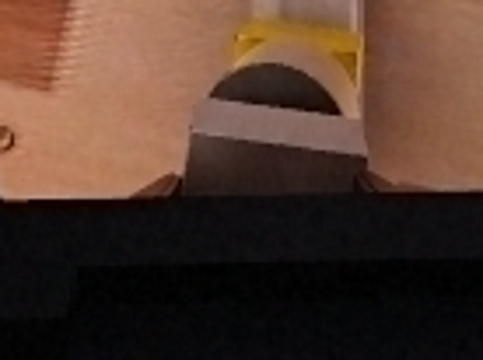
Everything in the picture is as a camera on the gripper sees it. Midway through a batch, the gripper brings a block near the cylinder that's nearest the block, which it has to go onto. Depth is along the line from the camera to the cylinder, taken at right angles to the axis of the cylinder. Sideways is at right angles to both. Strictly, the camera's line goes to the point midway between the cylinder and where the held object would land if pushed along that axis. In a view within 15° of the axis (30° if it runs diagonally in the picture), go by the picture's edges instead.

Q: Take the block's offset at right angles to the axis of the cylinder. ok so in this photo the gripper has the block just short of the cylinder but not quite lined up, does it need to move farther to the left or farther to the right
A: farther to the left

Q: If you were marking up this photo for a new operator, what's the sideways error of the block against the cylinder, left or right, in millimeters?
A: Right, 2.8 mm

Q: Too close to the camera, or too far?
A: Too far.

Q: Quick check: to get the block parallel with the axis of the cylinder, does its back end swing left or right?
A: left

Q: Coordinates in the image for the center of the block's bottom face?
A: (266, 190)

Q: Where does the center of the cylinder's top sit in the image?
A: (270, 147)

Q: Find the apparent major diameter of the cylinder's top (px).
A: 178

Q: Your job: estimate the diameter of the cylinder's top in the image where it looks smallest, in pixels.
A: 159

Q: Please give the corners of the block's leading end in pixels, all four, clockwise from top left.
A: (195, 95), (359, 118), (337, 286), (171, 263)

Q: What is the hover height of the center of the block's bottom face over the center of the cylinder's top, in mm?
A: 8.0

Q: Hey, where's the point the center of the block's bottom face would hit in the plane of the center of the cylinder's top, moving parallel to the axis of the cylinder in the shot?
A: (272, 176)
